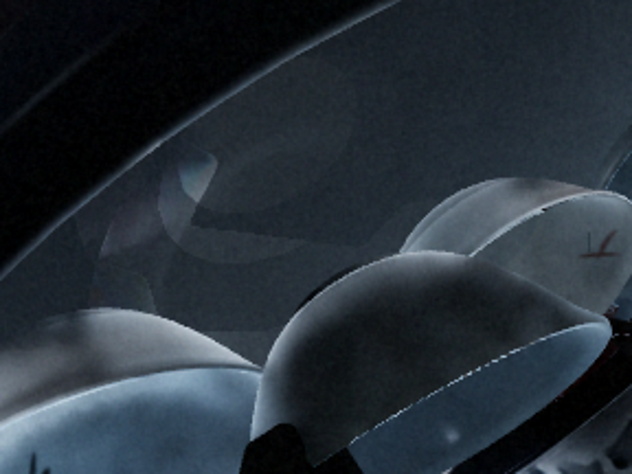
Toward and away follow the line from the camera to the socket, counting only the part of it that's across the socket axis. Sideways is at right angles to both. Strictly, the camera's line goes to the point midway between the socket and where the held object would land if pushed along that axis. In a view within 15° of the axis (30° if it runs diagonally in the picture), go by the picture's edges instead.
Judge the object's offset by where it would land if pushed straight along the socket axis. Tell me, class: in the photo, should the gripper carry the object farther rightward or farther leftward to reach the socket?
It should carry it farther rightward.

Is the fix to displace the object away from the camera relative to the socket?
No

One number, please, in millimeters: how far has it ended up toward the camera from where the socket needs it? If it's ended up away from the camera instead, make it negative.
-8 mm

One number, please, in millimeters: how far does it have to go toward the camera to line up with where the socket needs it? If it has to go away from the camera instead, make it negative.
+8 mm

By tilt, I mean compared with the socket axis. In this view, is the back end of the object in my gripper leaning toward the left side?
Yes

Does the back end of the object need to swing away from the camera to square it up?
No
